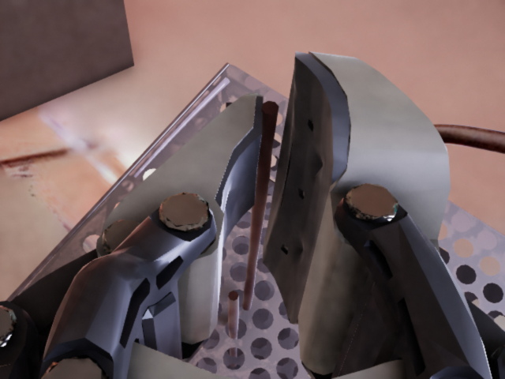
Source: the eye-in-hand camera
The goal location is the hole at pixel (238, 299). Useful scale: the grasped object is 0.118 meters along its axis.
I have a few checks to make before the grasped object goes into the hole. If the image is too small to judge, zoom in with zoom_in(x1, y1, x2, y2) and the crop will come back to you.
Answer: zoom_in(190, 250, 290, 350)
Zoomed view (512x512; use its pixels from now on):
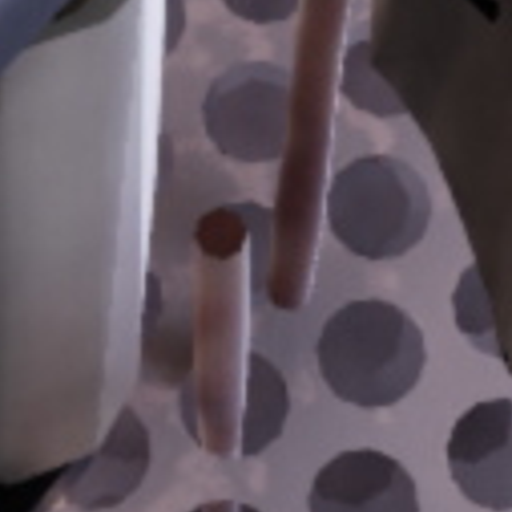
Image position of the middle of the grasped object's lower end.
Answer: (289, 289)
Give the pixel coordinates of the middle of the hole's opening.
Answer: (245, 254)
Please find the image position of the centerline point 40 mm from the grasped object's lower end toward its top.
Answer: (315, 64)
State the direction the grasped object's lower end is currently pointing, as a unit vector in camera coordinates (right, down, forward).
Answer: [-0.05, 0.51, 0.86]
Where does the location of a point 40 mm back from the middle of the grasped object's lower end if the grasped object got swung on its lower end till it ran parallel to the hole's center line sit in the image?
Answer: (303, 134)
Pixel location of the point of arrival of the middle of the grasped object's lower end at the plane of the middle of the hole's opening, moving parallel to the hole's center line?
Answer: (288, 299)
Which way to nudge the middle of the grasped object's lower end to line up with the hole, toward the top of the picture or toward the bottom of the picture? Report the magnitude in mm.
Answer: Up, 3.3 mm
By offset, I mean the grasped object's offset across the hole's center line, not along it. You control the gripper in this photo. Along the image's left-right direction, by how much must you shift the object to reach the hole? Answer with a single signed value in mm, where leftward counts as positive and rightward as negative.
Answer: +3.2 mm
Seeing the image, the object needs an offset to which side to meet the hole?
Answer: The left
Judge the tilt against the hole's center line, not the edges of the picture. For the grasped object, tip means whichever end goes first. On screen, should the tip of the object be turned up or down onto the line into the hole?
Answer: up
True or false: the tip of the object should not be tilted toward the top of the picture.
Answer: False
